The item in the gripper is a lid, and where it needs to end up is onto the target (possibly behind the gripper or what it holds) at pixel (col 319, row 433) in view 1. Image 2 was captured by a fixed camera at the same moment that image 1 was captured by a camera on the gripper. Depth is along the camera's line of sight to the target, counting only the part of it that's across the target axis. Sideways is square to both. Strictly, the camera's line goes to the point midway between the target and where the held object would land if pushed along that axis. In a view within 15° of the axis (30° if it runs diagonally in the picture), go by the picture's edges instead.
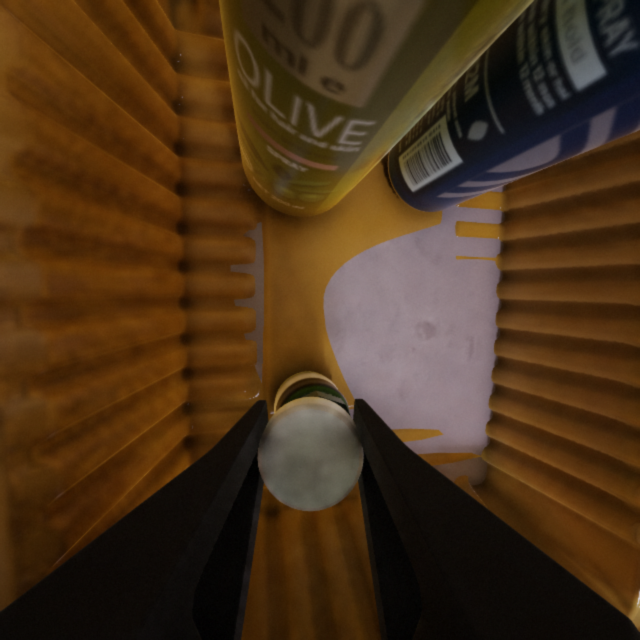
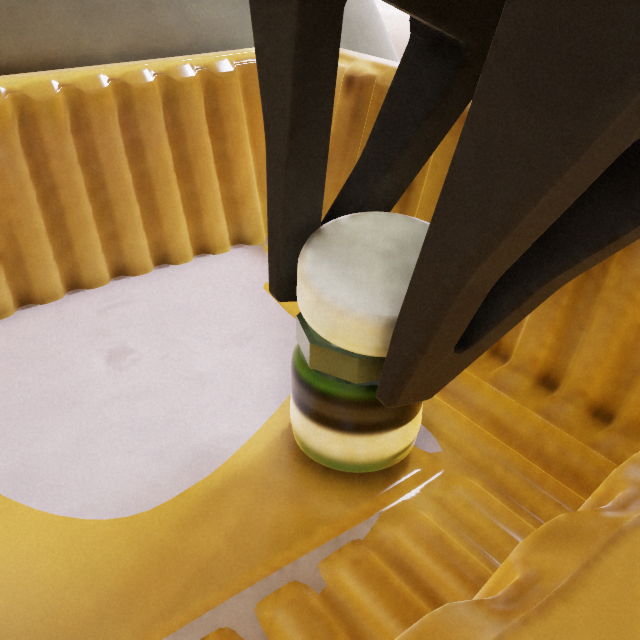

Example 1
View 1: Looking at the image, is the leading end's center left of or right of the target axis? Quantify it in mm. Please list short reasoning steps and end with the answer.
Leading end at (311, 446), target at (319, 433)
Gap along the axis ≈ 7.9 mm
Pushed straight on, it lands at (307, 435)
Its miss has a component of 12.5 px left
Scale that way ≈ 2.84 px/mm
Offset = 12.5 / 2.84 = 4.4 mm
Answer: 4.4 mm left
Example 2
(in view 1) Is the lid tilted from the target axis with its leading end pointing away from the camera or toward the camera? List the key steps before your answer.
Leading end at (311, 446)
10 mm back along its center line: (310, 460)
If it were straight, that would be at (317, 463)
The difference has a component of 5.4 px toward the camera
At about 3.09 px/mm, that's 5.4 / 3.09 = 1.7 mm
Its tail end leans asin(1.7 / 10) = 10° that way, so its leading end points away from the camera
Answer: Away
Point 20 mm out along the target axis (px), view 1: (334, 464)
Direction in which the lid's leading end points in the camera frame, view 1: [-0.02, 0.02, 1.00]
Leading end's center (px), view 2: (379, 295)
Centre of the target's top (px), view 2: (361, 319)
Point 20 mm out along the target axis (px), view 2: (366, 231)
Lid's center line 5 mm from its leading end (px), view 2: (382, 276)
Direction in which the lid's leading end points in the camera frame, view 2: [-0.04, 0.70, 0.72]
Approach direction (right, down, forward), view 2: [-0.01, 0.84, 0.54]
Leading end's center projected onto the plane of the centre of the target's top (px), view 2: (377, 329)
